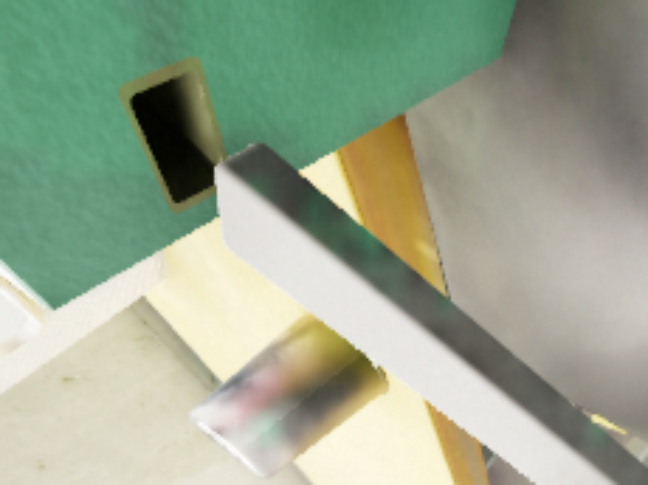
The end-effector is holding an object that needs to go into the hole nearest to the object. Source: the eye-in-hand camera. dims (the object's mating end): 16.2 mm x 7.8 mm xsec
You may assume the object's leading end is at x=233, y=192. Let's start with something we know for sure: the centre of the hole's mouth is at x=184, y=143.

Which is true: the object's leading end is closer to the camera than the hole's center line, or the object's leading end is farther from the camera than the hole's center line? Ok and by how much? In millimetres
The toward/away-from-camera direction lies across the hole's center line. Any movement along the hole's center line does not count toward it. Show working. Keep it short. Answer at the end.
Leading end at x=233, y=192, hole at x=184, y=143
Gap along the axis ≈ 8.8 mm
Pushed straight in, it lands at x=175, y=137
Its miss has a component of 10.3 px closer to the camera
Scale that way ≈ 6.5 px/mm
Offset = 10.3 / 6.5 = 1.6 mm
Answer: 1.6 mm closer
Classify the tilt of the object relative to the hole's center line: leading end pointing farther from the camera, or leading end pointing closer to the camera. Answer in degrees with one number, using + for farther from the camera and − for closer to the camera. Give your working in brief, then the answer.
If it were straight, the object would be seen about 59° from end-on
It's seen about 62° from end-on
Its tail end leans 62 - 59 = 3° farther from the camera, so its leading end points closer to the camera
Answer: -3
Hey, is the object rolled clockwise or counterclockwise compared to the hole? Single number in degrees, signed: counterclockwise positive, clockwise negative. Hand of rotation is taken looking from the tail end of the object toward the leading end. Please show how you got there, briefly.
Across its leading end, its midline runs from x=211, y=206 to x=254, y=178
Matched to the hole, that would run from x=212, y=208 to x=254, y=176
So it's rolled about 6° clockwise
Answer: -6
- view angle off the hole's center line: 55°
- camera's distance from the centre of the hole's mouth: 9.7 cm
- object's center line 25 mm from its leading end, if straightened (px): x=380, y=329
